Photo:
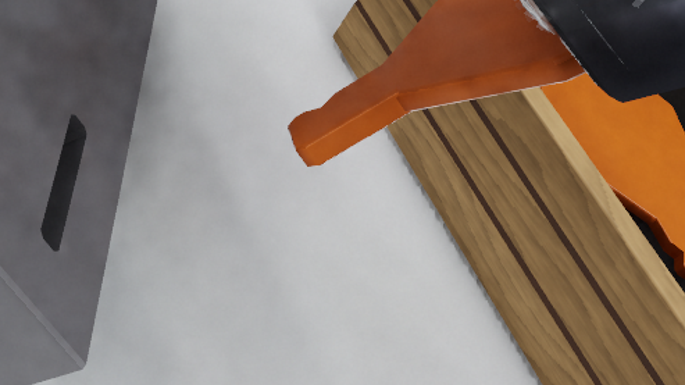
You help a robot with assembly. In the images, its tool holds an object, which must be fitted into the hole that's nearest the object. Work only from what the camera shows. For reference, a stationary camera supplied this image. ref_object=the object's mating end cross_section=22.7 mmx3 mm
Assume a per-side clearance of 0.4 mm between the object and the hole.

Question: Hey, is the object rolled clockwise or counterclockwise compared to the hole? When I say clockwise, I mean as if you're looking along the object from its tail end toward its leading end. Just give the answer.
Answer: clockwise
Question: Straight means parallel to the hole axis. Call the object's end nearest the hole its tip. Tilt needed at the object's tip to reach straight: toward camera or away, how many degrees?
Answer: Away, 12°
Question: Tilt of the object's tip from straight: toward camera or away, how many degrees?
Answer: Toward, 12°
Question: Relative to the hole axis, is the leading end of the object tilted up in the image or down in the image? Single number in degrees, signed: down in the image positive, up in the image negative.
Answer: 10
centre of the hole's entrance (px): [65, 179]
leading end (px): [297, 147]
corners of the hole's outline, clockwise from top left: [72, 110], [87, 130], [57, 255], [39, 234]
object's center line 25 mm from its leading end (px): [500, 25]
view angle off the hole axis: 61 degrees
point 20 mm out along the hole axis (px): [204, 123]
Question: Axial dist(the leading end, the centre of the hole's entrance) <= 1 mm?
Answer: no
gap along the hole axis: 29.1 mm
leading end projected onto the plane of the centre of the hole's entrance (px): [83, 225]
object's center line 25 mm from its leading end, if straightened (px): [520, 64]
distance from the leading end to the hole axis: 6.2 mm
